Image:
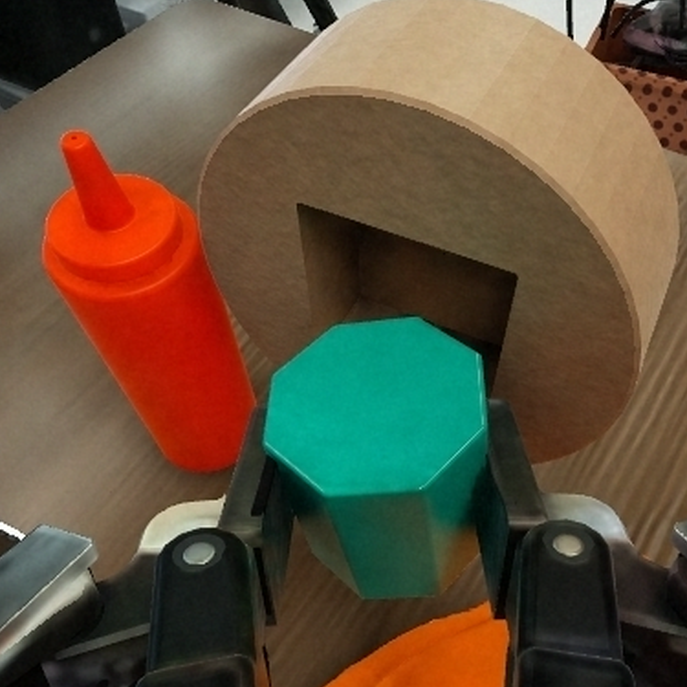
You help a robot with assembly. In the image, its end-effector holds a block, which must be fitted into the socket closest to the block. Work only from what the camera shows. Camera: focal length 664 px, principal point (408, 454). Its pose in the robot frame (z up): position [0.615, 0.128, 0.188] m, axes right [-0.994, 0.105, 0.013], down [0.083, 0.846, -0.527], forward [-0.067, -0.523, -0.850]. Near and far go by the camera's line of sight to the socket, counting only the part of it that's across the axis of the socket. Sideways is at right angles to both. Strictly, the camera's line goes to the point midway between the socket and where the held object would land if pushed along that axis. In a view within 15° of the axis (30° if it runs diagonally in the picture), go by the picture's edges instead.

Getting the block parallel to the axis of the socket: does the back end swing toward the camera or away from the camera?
Away

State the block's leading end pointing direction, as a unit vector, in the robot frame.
[-0.06, -1.00, -0.07]

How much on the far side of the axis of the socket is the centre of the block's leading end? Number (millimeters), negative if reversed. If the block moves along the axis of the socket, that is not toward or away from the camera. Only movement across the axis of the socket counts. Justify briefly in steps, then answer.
Leading end at (388, 390), socket at (400, 325)
Gap along the axis ≈ 8.0 mm
Pushed straight in, it lands at (404, 363)
Its miss has a component of 30.4 px away from the camera
Scale that way ≈ 2.94 px/mm
Offset = 30.4 / 2.94 = 10.3 mm
=> 10.3

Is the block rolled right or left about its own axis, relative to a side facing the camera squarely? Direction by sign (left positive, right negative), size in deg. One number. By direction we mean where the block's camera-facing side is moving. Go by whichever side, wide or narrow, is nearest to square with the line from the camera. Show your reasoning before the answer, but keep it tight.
Across its leading end, its midline runs from (345, 394) to (432, 385)
Square to the camera, that would run from (344, 391) to (432, 388)
So it's rolled about 6° left
=> 6

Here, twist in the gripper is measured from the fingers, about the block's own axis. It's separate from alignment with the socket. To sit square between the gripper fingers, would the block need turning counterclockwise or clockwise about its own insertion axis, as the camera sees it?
Clockwise

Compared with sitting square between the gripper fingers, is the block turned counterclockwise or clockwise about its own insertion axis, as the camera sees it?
Counterclockwise

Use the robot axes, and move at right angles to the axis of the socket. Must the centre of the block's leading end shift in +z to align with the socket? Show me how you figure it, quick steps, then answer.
Move right ≈ -4.6 mm, along [-0.82, 0.47, -0.33]
Move away from the camera ≈ -10.3 mm, along [0.29, -0.17, -0.94]
z: -4.6 × -0.33 + -10.3 × -0.94 = 11.2 mm
=> Yes

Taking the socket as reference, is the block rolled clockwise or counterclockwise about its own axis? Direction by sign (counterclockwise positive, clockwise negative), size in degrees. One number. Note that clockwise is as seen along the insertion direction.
8

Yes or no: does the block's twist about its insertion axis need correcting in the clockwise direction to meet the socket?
Yes

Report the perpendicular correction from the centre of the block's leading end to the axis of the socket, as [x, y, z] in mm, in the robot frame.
[0.8, -0.4, 11.3]

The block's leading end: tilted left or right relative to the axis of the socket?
Left

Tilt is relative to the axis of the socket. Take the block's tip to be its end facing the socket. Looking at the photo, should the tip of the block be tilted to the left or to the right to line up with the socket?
To the right.
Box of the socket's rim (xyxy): [295, 201, 518, 424]
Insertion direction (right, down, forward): [0.41, -0.77, 0.49]
